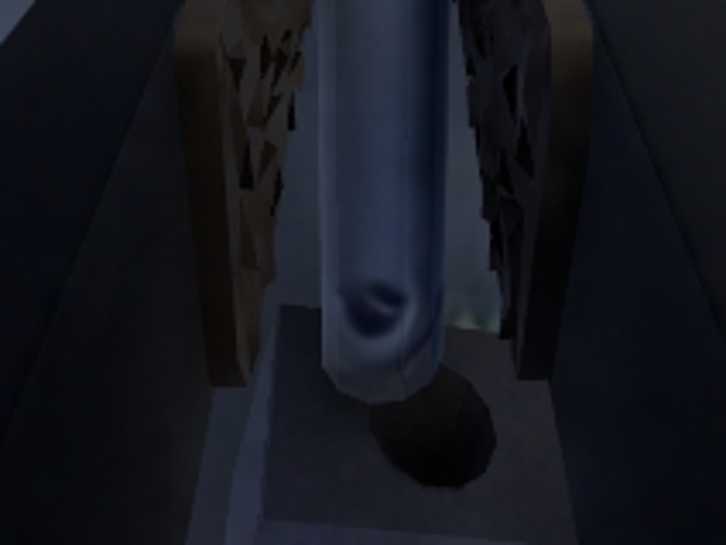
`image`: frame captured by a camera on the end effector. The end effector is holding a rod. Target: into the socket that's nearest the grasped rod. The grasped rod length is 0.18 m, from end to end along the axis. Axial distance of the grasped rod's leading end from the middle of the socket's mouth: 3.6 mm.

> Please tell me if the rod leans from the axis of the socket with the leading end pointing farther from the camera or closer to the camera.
farther

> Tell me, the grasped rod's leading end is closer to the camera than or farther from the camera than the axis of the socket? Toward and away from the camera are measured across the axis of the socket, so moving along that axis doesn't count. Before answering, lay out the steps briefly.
Leading end at (382, 345), socket at (431, 418)
Gap along the axis ≈ 3.6 mm
Pushed straight in, it lands at (374, 372)
Its miss has a component of 18.4 px farther from the camera
Scale that way ≈ 7.73 px/mm
Offset = 18.4 / 7.73 = 2.4 mm
Final answer: farther

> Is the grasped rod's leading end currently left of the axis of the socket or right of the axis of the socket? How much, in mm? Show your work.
Leading end at (382, 345), socket at (431, 418)
Gap along the axis ≈ 3.6 mm
Pushed straight in, it lands at (374, 372)
Its miss has a component of 68.3 px left
Scale that way ≈ 9.05 px/mm
Offset = 68.3 / 9.05 = 7.5 mm
Final answer: 7.5 mm left
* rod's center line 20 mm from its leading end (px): (382, 191)
